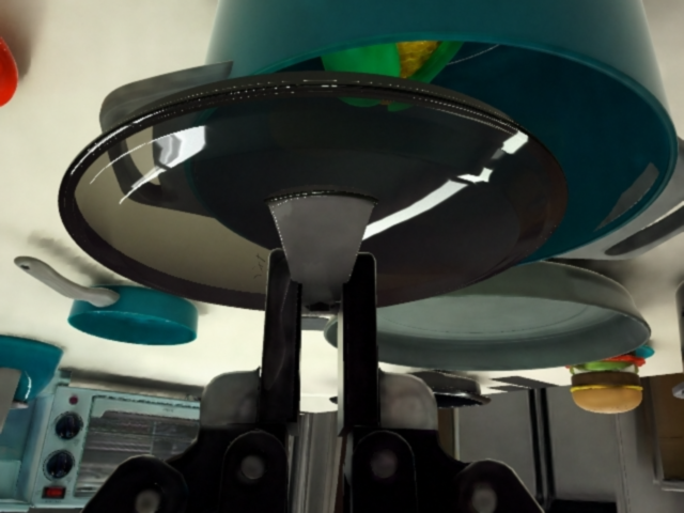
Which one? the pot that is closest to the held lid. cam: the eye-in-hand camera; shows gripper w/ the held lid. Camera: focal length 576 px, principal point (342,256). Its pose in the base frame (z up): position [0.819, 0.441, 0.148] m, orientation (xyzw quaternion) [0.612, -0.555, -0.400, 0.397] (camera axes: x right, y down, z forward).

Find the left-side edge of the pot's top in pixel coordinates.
(190,192)
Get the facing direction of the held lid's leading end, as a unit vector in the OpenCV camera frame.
[-0.04, -0.92, 0.39]
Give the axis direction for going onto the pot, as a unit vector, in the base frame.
[0.00, 0.00, -1.00]
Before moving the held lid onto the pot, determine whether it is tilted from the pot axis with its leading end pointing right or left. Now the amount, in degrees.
5° left
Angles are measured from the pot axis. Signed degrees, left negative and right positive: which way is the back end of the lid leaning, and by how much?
+5°
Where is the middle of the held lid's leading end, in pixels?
(318,222)
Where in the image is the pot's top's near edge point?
(451,33)
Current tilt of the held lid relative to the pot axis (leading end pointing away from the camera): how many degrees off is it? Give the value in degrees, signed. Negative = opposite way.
1
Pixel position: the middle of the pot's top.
(417,199)
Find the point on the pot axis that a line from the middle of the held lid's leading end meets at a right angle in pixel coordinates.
(417,228)
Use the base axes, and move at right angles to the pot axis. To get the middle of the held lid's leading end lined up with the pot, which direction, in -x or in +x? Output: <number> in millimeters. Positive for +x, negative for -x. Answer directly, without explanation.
0.7
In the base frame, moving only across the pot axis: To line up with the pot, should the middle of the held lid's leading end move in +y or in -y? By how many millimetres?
24.0 mm -y
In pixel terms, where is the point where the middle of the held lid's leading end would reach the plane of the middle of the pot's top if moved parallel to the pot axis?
(320,194)
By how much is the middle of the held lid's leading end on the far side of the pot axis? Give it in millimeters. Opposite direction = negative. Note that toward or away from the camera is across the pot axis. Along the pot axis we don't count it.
-1.5
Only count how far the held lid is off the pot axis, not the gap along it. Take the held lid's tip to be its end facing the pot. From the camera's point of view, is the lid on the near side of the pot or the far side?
The near side.
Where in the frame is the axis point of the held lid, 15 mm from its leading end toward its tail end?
(319,280)
